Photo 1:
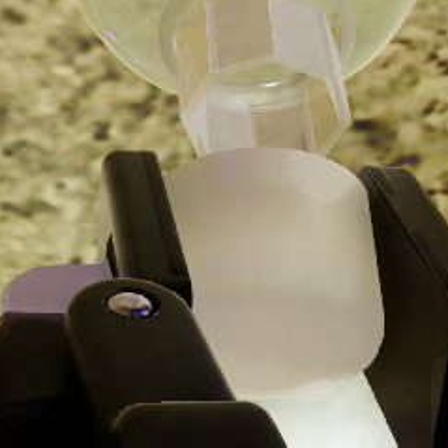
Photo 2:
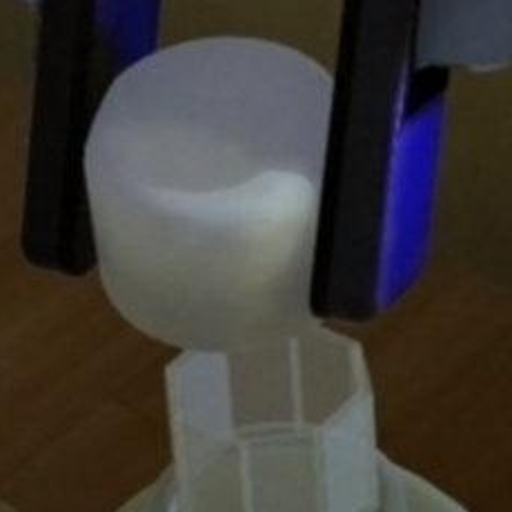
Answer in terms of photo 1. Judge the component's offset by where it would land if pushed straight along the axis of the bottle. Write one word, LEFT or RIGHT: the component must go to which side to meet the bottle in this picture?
RIGHT
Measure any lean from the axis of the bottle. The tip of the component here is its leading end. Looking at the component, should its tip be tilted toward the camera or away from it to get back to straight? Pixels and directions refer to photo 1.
away
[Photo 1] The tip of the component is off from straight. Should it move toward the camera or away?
away
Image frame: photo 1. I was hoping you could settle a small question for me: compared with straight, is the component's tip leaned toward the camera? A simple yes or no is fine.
Yes
